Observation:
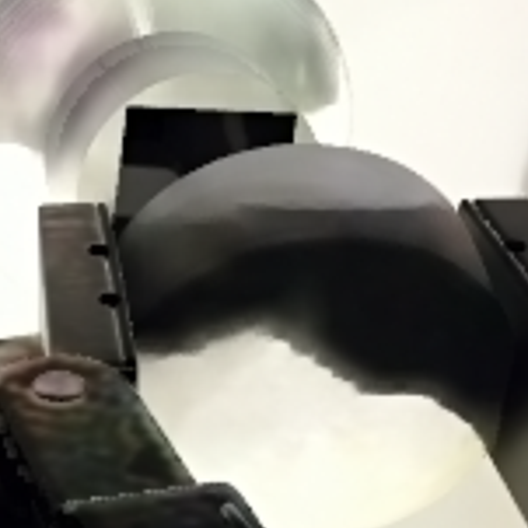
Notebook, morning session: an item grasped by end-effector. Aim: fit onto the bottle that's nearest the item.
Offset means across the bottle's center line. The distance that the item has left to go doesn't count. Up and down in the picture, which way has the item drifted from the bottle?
Down
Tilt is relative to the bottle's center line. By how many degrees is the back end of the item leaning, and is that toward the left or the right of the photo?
7°, toward the left.
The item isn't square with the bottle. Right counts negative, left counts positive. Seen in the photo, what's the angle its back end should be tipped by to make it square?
-7°
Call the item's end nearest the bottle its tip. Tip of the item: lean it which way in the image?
Left
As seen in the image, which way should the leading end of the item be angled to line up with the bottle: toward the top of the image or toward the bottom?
bottom
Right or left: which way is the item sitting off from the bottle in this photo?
right
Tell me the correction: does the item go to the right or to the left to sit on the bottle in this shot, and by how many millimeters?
To the left, 1.0 millimeters
